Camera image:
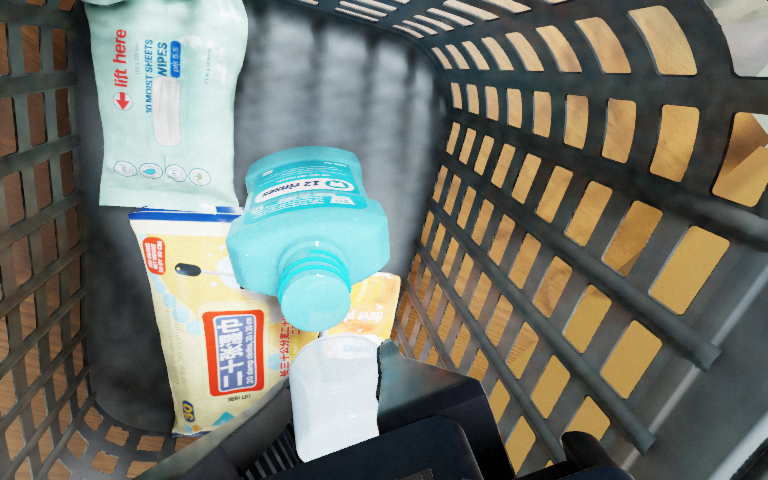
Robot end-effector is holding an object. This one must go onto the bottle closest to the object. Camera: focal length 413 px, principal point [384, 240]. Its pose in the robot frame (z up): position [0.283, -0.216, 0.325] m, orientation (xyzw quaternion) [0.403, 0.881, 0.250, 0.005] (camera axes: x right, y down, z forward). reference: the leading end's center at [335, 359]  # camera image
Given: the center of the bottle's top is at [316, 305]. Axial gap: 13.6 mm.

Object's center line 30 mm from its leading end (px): [350, 439]
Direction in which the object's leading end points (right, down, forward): [-0.24, -0.62, 0.75]
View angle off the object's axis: 55 degrees
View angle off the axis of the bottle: 35 degrees
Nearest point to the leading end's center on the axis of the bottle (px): [318, 328]
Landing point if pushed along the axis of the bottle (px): [332, 335]
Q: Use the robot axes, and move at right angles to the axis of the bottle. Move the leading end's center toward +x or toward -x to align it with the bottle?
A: -x
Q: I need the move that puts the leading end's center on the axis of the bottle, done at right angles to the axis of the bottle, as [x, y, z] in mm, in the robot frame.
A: [-7.2, -14.1, 0.0]
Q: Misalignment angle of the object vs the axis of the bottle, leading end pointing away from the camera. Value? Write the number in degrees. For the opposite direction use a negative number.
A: -13
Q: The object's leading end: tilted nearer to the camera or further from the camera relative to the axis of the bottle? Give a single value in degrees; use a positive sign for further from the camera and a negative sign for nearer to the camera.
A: -13
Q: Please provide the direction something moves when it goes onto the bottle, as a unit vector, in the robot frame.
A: [0.00, 0.00, -1.00]
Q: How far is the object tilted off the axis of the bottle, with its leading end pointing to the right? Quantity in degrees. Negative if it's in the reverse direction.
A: -2
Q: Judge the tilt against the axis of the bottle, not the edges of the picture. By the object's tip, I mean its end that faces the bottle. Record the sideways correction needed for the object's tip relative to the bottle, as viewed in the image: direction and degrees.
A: Right, 2°
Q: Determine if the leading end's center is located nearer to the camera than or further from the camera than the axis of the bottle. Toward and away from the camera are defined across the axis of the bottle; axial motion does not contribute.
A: Further
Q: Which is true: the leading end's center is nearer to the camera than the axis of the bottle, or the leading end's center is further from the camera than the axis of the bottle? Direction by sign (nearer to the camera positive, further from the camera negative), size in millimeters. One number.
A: -15.0
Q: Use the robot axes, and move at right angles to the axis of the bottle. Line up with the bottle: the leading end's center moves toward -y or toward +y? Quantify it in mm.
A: -y, 14.1 mm
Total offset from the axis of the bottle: 15.8 mm
